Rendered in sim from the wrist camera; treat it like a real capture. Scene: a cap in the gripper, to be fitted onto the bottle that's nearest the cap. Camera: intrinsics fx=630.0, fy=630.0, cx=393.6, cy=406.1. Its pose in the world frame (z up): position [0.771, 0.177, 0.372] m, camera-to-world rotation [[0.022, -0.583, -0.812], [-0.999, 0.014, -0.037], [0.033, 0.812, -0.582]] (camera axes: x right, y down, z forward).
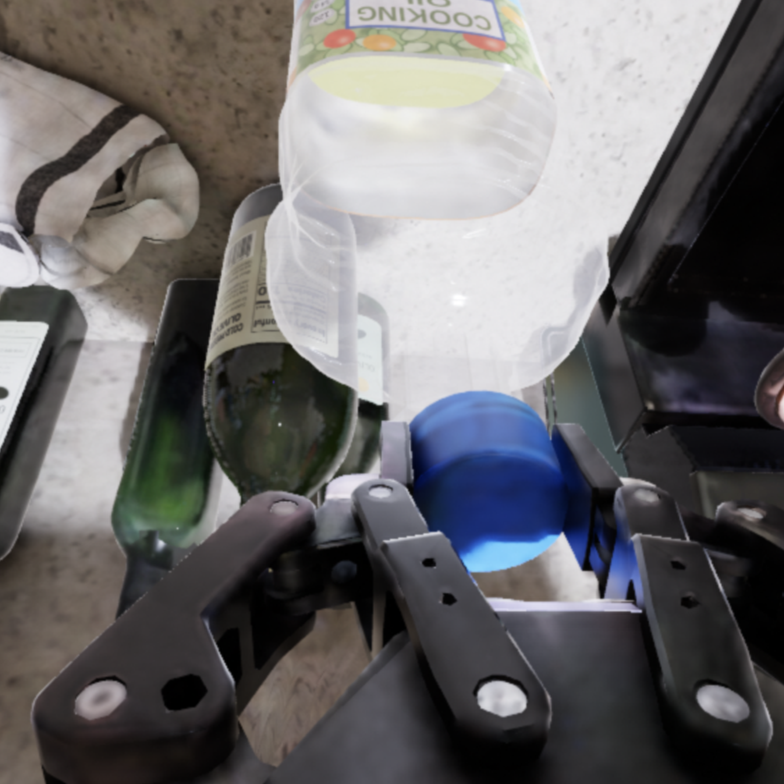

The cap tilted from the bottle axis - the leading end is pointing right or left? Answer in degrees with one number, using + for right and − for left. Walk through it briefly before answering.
Leading end at x=473, y=450
20 mm back along its center line: x=482, y=500
If it were straight, that would be at x=481, y=515
The difference has a component of 2.7 px right
At about 3.9 px/mm, that's 2.7 / 3.9 = 0.7 mm
Its tail end leans asin(0.7 / 20) = 2° that way, so its leading end points left
=> -2
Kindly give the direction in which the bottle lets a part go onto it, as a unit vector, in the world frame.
[0.00, 0.00, -1.00]
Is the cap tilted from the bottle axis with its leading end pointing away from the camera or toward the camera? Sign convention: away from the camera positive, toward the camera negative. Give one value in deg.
19
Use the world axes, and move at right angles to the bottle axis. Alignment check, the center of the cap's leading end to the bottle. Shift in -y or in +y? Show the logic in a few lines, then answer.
Move right ≈ -5.5 mm, along [0.17, -0.99, 0.00]
Move away from the camera ≈ -0.1 mm, along [-0.99, -0.17, 0.00]
y: -5.5 × -0.99 + -0.1 × -0.17 = 5.5 mm
=> +y
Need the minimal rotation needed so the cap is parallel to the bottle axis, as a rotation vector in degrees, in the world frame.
[1, -19, 0]
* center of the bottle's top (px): x=451, y=430
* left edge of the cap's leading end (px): x=399, y=459
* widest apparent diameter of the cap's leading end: 150 px
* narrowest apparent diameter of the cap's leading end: 115 px
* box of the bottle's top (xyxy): [389, 393, 513, 462]
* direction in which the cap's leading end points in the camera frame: [-0.02, -0.58, 0.82]
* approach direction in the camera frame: [-0.03, -0.81, 0.58]
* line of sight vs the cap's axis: 40°
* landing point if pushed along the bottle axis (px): x=470, y=428
